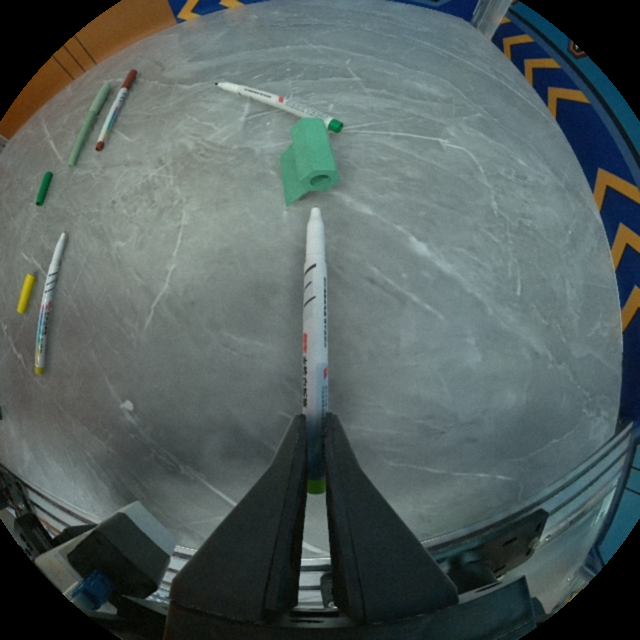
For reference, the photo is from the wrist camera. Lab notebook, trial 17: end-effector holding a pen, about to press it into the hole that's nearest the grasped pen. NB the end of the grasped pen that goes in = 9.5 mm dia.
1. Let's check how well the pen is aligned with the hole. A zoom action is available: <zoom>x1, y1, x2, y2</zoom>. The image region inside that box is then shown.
<zoom>260, 160, 370, 270</zoom>
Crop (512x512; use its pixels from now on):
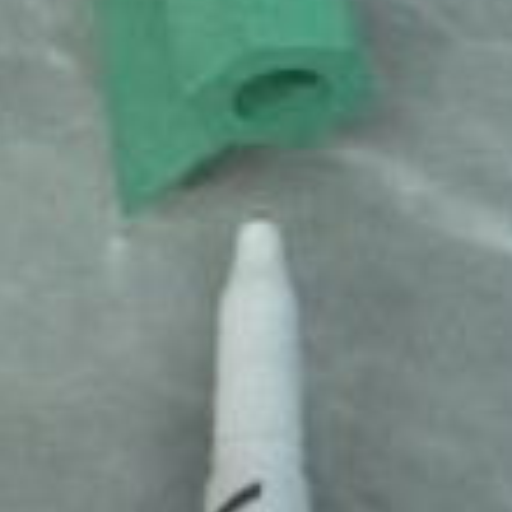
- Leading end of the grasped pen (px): (259, 214)
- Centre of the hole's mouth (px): (282, 97)
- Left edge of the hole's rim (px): (232, 106)
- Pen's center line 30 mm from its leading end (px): (258, 463)
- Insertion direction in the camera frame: [-0.16, -0.98, 0.07]
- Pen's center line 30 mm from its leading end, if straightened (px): (307, 473)
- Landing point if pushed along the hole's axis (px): (237, 99)
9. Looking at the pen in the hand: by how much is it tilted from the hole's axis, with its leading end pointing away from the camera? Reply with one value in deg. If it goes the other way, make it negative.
+8
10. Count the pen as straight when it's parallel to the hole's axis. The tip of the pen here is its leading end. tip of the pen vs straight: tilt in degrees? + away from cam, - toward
+8°
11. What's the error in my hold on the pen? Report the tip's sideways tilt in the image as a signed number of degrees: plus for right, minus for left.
9°
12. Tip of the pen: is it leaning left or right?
Right.
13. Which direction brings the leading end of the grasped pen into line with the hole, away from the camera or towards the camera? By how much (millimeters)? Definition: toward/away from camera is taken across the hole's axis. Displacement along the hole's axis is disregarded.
Away, 1.4 mm
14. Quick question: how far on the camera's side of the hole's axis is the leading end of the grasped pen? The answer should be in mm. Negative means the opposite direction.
+1.4
